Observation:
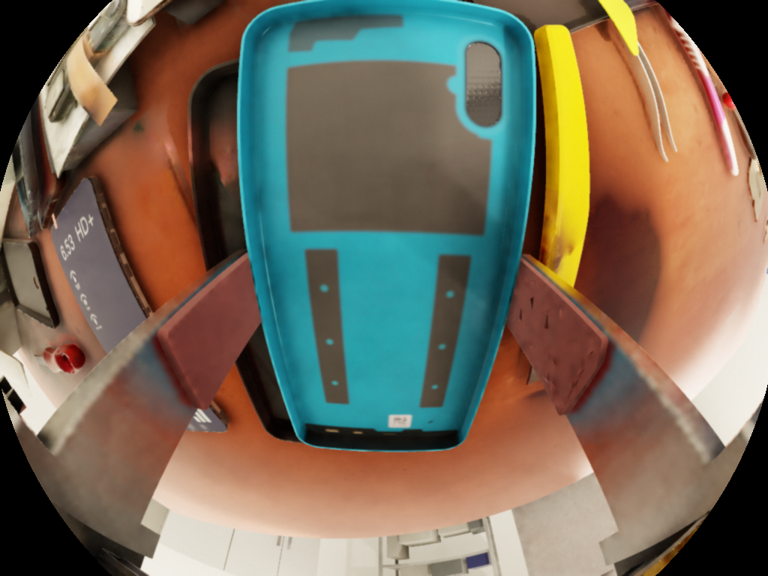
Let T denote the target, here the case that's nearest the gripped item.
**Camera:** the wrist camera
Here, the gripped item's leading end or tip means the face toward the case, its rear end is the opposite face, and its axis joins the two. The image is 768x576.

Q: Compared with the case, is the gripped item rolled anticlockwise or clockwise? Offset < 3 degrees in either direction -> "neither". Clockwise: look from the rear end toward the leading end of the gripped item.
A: neither
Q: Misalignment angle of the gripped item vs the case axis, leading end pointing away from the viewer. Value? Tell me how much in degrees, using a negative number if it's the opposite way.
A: 0
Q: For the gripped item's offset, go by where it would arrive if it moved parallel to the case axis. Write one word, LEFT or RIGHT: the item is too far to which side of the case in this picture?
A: RIGHT
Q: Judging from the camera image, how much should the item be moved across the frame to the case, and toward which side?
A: 18.7 mm toward the left
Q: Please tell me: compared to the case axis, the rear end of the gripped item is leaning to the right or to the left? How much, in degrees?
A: Left, 1 degree
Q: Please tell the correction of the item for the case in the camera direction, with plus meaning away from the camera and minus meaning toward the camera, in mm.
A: +17.0 mm
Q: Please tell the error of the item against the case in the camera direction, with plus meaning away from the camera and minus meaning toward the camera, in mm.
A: -17.0 mm
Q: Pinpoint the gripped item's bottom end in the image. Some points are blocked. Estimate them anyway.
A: (383, 281)
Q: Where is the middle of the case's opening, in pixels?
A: (316, 309)
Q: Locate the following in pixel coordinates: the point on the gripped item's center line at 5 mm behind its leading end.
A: (383, 288)
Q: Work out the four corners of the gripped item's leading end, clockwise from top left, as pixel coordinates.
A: (258, 26), (518, 30), (457, 434), (304, 431)
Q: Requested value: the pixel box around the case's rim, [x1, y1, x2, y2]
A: [191, 45, 444, 445]
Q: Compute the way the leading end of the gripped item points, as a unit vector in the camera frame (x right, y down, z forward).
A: [0.01, -0.43, 0.90]
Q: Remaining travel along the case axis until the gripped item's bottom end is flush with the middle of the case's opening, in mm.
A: 2.6 mm
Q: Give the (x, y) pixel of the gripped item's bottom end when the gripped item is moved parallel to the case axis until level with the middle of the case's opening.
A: (383, 277)
